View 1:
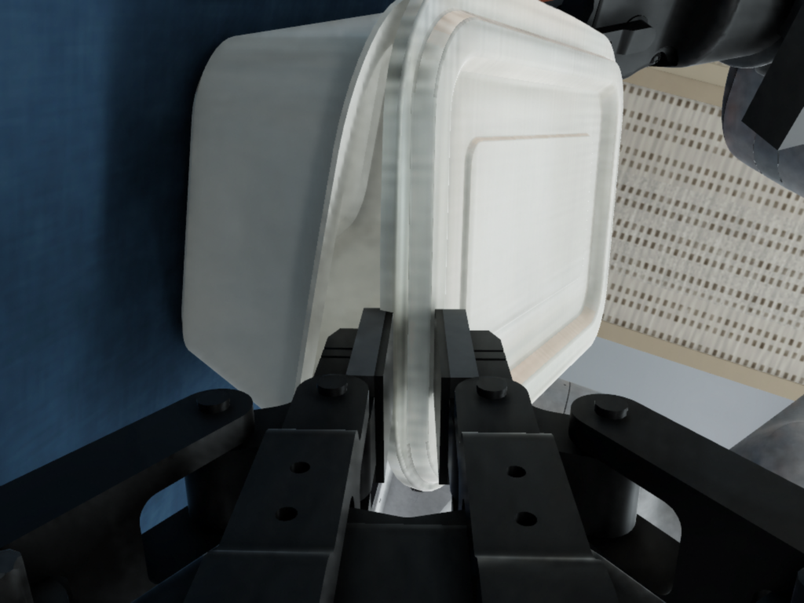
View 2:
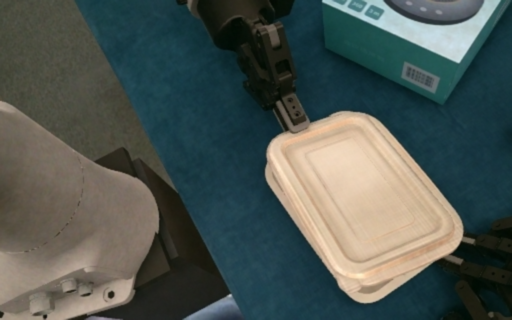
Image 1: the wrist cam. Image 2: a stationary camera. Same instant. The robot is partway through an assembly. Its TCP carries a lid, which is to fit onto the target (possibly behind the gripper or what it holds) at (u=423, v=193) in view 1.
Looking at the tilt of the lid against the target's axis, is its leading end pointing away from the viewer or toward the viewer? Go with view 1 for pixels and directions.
away
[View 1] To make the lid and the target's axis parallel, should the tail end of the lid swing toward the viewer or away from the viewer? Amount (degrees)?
away, 17°
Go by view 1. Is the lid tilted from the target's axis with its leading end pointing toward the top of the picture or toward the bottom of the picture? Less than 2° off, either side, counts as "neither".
down
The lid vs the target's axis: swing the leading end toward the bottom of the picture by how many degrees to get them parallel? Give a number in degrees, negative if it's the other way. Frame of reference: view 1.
-11
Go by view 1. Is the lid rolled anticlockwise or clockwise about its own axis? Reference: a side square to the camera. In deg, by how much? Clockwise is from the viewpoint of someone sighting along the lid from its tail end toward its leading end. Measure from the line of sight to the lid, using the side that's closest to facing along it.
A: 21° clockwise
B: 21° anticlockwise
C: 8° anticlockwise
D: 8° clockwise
C
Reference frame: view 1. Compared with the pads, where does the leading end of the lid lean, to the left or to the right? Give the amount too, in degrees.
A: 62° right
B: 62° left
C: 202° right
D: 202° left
B
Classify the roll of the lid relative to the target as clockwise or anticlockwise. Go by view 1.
clockwise
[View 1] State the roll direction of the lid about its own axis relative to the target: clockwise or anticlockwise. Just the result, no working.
clockwise
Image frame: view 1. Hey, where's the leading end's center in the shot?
(528, 221)
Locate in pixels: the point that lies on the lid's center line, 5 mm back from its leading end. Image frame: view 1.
(543, 223)
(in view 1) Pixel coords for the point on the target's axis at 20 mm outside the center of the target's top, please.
(480, 211)
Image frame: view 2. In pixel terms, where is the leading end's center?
(356, 187)
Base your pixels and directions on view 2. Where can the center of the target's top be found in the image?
(354, 198)
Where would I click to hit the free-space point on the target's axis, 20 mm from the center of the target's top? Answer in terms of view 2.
(355, 192)
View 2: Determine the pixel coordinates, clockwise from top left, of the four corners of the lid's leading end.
(255, 143), (366, 106), (480, 242), (343, 300)
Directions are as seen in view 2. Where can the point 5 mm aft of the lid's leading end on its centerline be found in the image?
(357, 184)
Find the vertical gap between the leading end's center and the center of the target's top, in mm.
36.0 mm
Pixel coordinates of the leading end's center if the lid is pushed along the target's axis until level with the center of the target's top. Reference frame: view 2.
(356, 198)
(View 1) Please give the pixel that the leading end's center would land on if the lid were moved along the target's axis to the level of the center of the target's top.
(424, 190)
